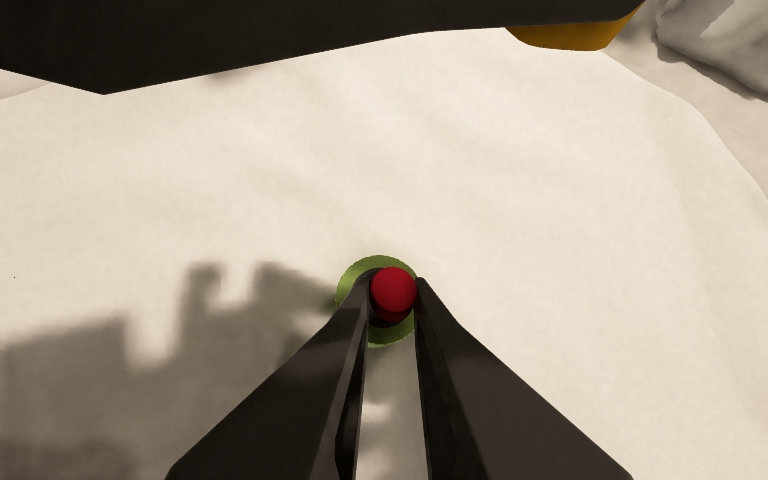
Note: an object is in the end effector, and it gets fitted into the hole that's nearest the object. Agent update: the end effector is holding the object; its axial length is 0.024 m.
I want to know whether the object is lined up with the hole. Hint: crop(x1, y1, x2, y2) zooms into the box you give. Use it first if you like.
crop(330, 240, 450, 360)
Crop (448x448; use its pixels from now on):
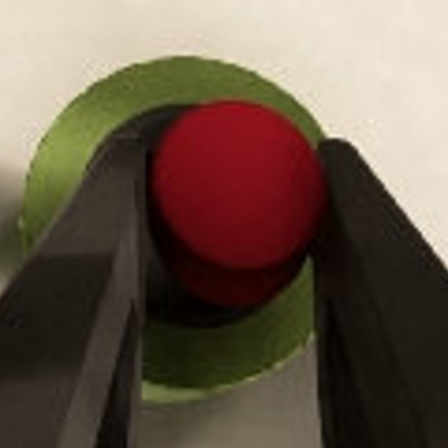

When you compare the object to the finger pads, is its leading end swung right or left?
left

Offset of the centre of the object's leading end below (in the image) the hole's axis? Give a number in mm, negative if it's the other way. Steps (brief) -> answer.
Leading end at (229, 218), hole at (190, 213)
Gap along the axis ≈ 3.6 mm
Pushed straight in, it lands at (224, 225)
Its miss has a component of 10.6 px down in the image
Scale that way ≈ 9.29 px/mm
Offset = 10.6 / 9.29 = 1.1 mm
Final answer: 1.1

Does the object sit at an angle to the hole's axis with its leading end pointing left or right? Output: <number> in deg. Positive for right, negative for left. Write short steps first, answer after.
Leading end at (229, 218)
20 mm back along its center line: (254, 193)
If it were straight, that would be at (262, 175)
The difference has a component of 9.1 px left
At about 11.22 px/mm, that's 9.1 / 11.22 = 0.8 mm
Its upper end leans asin(0.8 / 20) = 2° that way, so its leading end points right
Final answer: 2

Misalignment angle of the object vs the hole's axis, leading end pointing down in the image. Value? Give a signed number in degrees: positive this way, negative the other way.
-4

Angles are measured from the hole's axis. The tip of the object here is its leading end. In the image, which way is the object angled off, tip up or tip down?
Tip up

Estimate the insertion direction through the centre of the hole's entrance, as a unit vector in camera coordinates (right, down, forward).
[-0.12, 0.37, 0.92]

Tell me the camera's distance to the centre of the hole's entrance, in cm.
12.2 cm

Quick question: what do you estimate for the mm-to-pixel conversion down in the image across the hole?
9.3

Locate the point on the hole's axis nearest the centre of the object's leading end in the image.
(194, 207)
